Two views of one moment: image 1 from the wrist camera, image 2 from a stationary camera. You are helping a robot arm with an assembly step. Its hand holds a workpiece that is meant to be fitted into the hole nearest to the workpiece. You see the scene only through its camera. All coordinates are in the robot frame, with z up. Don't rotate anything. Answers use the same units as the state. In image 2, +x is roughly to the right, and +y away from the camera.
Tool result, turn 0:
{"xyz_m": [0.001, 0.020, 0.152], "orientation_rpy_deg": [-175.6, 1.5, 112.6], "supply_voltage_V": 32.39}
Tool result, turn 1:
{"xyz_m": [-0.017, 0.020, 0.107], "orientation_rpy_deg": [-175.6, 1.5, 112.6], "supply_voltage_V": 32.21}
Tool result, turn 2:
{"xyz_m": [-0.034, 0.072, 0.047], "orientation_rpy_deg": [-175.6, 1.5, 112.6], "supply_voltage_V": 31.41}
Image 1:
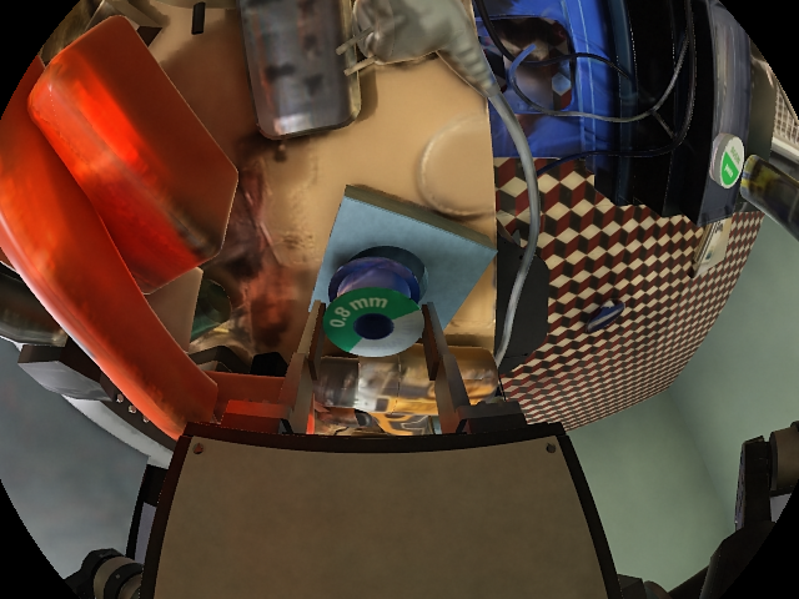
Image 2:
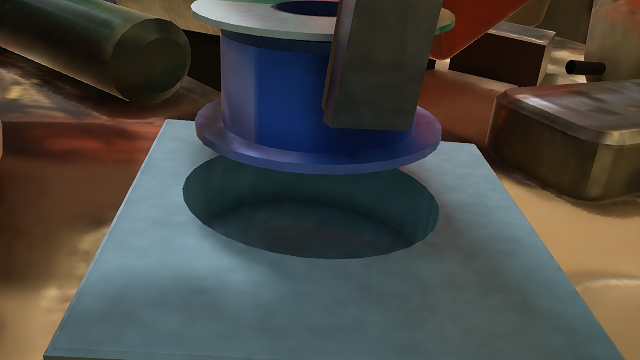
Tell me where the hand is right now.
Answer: [-0.034, 0.072, 0.047]
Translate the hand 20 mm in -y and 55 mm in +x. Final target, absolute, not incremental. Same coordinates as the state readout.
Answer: [0.021, 0.052, 0.047]
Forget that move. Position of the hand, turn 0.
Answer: [0.001, 0.020, 0.152]
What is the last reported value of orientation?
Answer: [-175.6, 1.5, 112.6]
